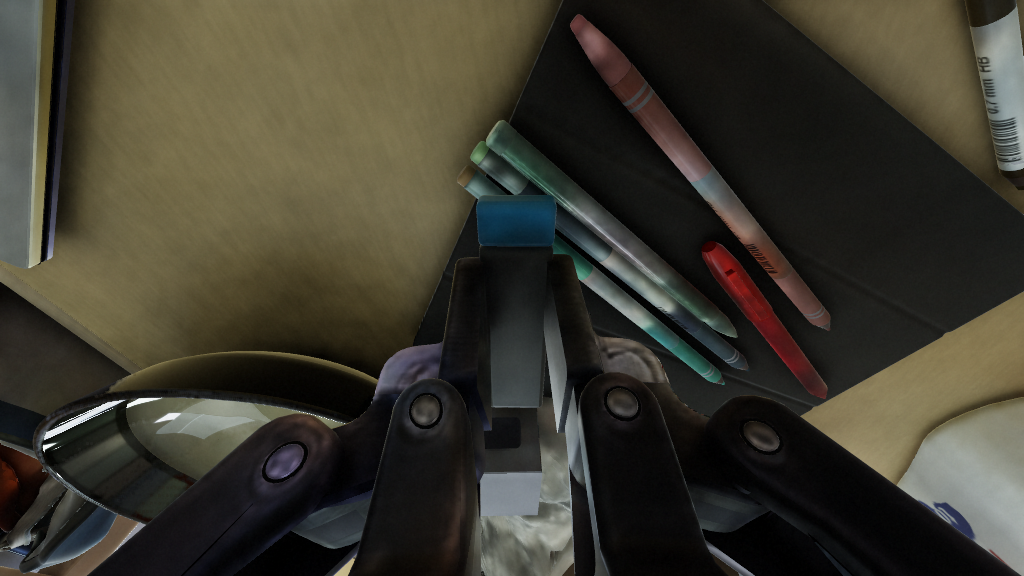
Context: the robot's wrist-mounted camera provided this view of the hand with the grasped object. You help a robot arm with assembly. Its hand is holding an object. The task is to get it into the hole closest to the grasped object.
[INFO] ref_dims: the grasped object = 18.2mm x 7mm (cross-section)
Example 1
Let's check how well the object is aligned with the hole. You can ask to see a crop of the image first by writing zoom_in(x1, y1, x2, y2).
zoom_in(380, 250, 680, 550)
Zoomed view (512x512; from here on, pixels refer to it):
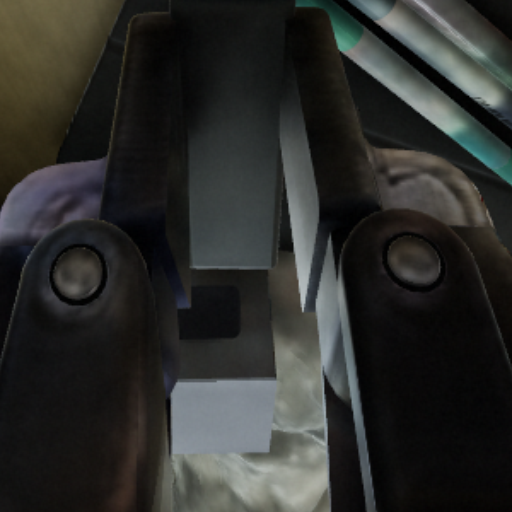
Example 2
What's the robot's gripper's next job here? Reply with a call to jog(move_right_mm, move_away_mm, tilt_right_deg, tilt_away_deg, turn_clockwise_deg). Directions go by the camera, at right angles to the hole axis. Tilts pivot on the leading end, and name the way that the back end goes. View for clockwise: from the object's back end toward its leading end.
jog(-9.8, -0.8, 0, -4, -2)
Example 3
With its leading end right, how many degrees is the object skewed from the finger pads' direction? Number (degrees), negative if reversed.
-1
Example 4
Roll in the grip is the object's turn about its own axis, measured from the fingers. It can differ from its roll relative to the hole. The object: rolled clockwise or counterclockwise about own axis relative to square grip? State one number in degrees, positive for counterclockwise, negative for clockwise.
-2
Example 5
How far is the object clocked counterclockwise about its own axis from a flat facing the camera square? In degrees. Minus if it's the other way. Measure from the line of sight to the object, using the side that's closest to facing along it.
0
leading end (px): (231,257)
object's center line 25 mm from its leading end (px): (231,167)
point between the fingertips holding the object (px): (231,54)
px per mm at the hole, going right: 4.6
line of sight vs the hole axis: 29 degrees
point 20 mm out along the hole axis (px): (182,259)
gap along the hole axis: 18.4 mm
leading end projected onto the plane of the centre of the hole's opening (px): (231,305)
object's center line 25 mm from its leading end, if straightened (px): (231,174)
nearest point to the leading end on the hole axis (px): (183,263)
